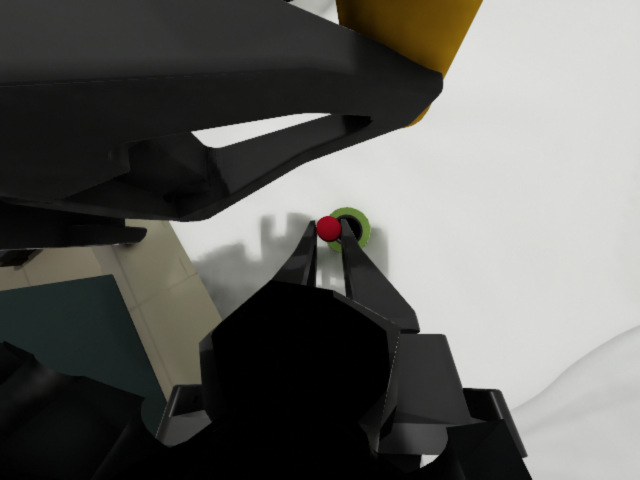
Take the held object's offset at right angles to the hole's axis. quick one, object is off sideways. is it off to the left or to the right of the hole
to the left

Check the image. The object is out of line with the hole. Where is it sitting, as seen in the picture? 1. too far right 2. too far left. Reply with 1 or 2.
2

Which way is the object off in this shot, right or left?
It's off to the left.

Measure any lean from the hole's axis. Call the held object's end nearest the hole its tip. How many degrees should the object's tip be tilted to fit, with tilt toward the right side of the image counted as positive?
14°

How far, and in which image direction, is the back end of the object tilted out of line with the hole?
14° to the right

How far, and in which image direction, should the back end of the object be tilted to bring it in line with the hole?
14° to the left
